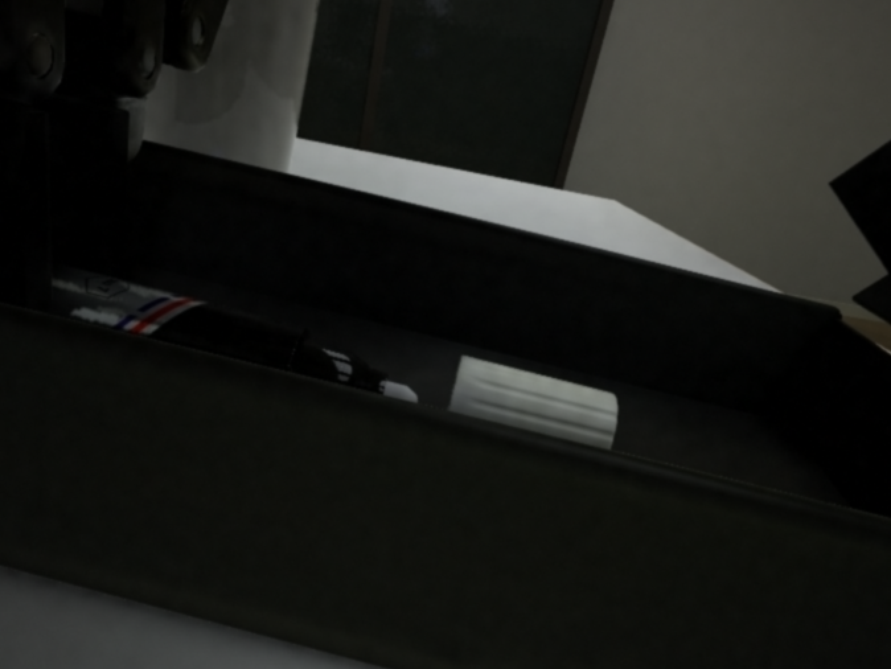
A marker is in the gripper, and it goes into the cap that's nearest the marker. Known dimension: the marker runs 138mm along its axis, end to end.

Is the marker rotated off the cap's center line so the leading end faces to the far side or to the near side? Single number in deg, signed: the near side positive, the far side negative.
-4

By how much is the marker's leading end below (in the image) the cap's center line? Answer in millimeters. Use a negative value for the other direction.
2.9
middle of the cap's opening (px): x=451, y=392
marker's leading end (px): x=418, y=401
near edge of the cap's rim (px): x=452, y=391
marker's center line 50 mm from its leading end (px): x=129, y=328
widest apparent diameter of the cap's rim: 66 px
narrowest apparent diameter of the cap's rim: 1 px
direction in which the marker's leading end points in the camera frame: [0.97, 0.25, 0.04]
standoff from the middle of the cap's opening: 5.2 mm
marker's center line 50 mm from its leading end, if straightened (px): x=139, y=332
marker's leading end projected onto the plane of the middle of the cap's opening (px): x=447, y=408
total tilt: 4°
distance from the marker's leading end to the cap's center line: 4.3 mm
